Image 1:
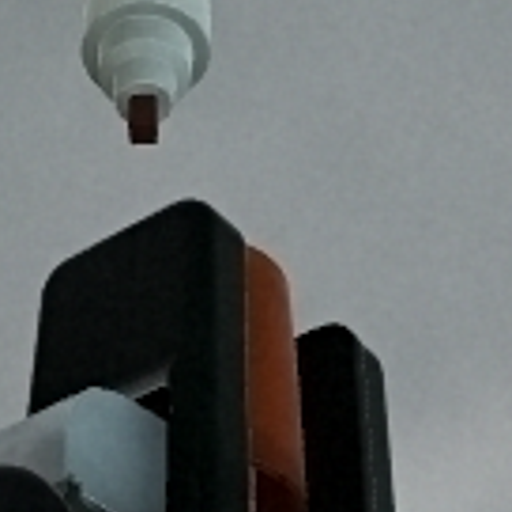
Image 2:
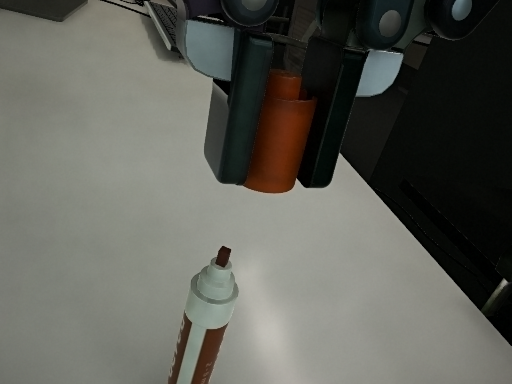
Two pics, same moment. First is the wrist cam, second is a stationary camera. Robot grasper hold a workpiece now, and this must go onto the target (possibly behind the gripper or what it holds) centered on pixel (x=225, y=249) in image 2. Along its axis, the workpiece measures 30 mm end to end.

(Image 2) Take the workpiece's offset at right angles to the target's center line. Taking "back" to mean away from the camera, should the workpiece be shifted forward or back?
back
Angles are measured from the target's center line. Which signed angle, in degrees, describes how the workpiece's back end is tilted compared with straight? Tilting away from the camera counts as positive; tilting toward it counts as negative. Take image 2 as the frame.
+2°
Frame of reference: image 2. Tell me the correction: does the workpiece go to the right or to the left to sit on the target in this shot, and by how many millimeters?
To the left, 5.1 millimeters
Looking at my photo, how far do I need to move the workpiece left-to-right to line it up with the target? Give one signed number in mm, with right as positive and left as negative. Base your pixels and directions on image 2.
-5.1 mm
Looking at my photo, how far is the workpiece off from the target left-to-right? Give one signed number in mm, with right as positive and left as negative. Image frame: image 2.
+5.1 mm
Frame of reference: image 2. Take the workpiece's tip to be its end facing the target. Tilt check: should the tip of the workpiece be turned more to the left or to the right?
left
